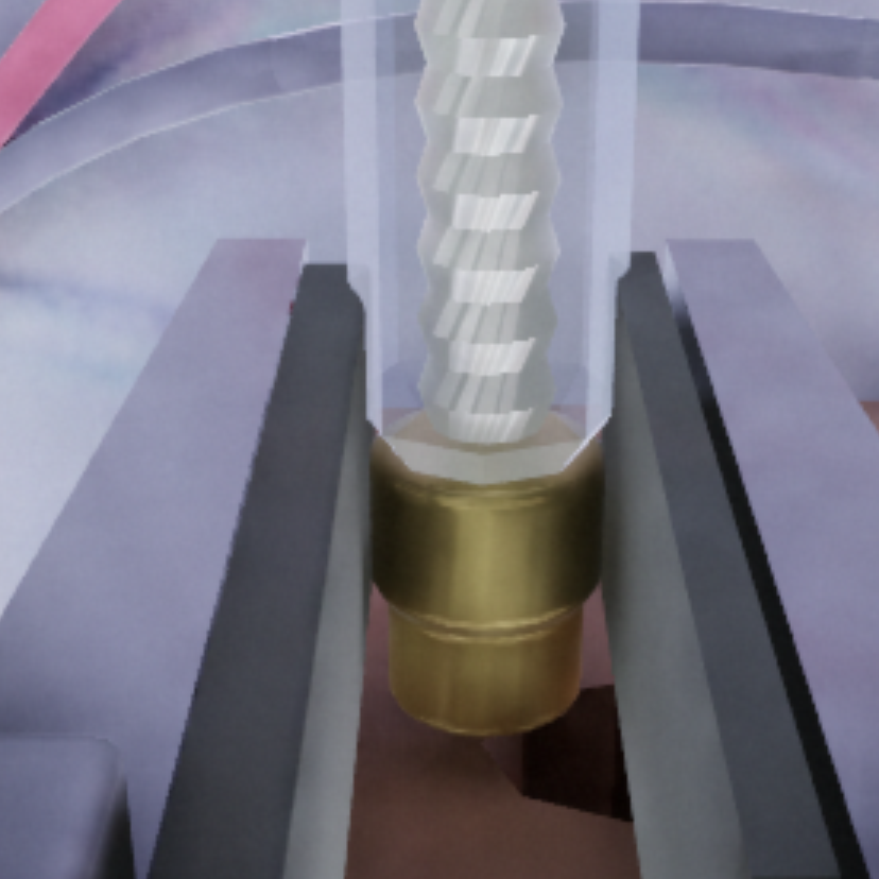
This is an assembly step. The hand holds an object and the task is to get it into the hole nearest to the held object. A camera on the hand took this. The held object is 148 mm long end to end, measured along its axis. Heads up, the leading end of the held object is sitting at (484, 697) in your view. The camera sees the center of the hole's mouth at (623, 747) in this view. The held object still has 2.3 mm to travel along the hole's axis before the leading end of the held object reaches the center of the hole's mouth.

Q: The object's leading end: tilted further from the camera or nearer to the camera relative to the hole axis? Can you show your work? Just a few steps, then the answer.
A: If it were straight, the object would be seen about 63° from end-on
It's seen about 57° from end-on
Its tail end leans 63 - 57 = 6° nearer to the camera, so its leading end points further from the camera
So: further
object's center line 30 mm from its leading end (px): (488, 75)
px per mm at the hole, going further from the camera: 10.1
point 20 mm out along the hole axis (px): (640, 345)
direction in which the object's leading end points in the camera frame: [0.00, 0.93, 0.36]
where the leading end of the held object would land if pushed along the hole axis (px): (484, 740)
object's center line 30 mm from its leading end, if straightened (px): (495, 65)
